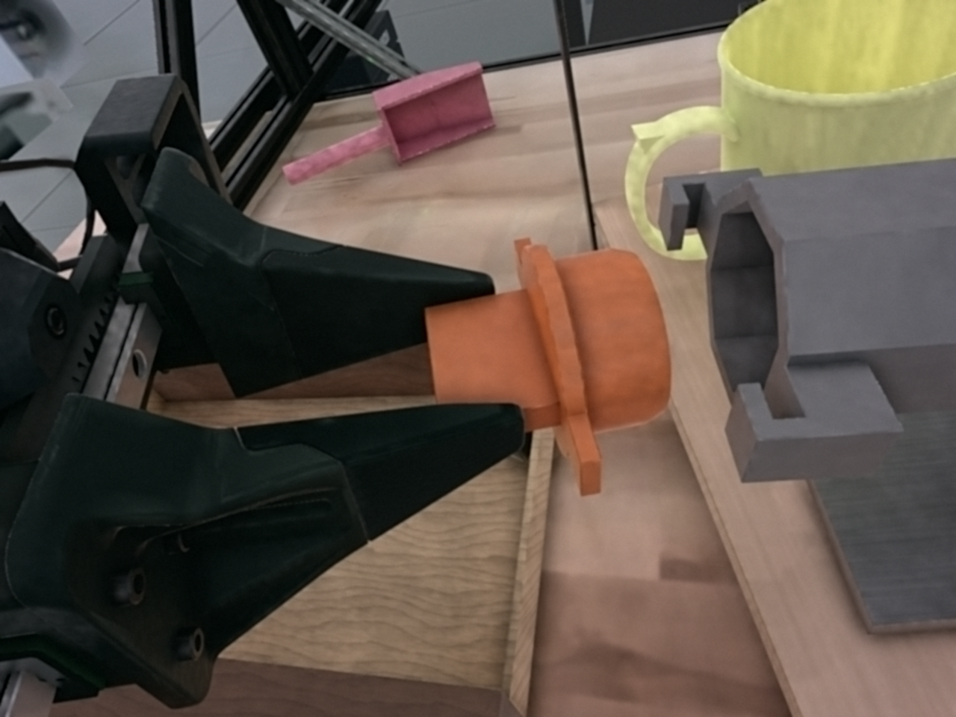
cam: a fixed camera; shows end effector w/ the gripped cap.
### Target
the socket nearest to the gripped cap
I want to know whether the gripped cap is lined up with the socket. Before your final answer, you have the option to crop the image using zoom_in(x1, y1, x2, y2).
zoom_in(280, 90, 860, 670)
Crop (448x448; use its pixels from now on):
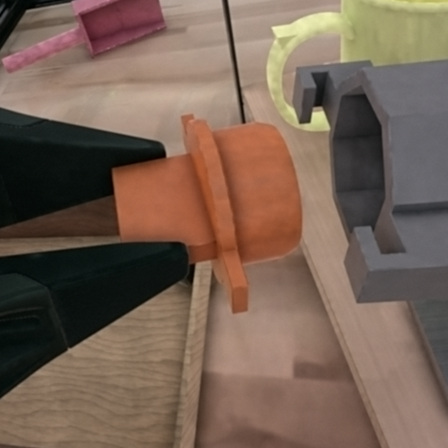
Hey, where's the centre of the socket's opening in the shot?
(355, 164)
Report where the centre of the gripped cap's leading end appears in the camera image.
(280, 187)
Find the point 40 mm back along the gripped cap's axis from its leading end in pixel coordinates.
(140, 215)
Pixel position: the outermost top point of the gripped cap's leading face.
(268, 122)
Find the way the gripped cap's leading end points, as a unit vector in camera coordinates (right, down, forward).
[0.98, -0.19, 0.00]
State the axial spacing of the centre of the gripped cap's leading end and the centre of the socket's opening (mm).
20.3 mm
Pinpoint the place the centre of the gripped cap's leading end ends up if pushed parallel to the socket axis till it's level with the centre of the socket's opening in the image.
(354, 181)
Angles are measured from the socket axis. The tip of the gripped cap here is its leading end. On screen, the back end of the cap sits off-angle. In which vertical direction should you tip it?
Up
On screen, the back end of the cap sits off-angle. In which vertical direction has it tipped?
Down
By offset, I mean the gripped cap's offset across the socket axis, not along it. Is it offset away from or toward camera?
Away
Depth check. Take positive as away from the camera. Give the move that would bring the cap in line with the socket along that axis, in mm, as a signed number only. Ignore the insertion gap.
-1.3
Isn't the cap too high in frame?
No
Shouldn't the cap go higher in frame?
Yes
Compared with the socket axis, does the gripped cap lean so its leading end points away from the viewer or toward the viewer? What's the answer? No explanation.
away
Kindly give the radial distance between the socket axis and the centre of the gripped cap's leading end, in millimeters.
4.8 mm
